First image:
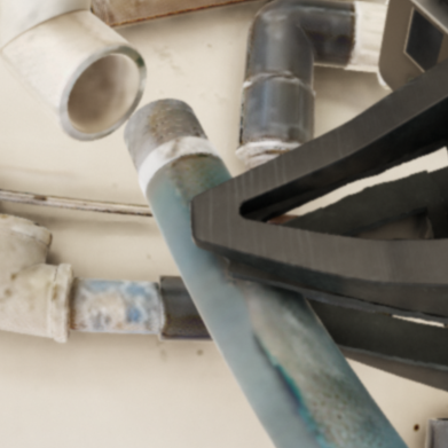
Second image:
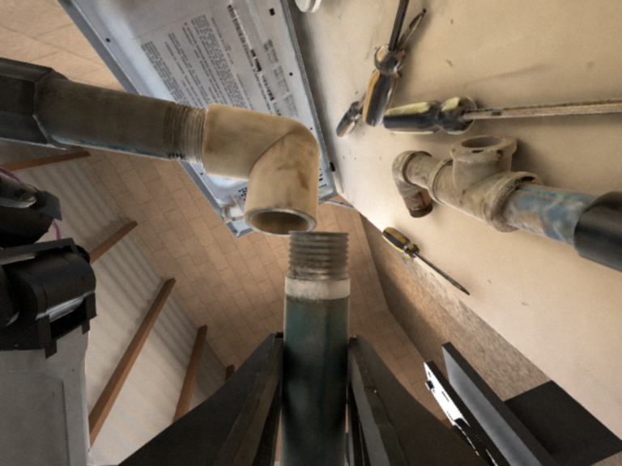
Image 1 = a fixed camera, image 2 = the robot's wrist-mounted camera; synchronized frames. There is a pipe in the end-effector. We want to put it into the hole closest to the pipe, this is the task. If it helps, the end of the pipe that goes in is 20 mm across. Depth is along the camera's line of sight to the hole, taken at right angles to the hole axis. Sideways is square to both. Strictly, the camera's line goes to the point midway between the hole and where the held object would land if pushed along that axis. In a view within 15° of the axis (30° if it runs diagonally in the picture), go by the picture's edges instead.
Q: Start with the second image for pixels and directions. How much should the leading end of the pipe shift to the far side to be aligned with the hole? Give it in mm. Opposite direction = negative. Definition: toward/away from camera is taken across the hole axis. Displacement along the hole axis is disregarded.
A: 11
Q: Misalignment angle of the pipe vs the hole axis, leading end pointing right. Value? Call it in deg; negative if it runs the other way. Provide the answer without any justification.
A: -2
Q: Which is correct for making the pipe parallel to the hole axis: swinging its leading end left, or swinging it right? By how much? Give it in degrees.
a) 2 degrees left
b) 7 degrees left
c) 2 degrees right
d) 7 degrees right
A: c
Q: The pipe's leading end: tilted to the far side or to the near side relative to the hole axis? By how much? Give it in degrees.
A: Near side, 21 degrees
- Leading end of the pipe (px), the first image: [159, 127]
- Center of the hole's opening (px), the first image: [104, 94]
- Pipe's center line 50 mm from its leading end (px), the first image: [240, 286]
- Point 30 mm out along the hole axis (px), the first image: [184, 163]
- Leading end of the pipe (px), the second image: [319, 231]
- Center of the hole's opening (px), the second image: [280, 224]
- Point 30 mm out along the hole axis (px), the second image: [272, 306]
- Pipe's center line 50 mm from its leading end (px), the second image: [314, 384]
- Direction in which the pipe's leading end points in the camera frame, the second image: [0.03, -1.00, 0.01]
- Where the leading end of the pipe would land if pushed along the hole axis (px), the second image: [319, 214]
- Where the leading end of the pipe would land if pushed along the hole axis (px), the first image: [144, 114]
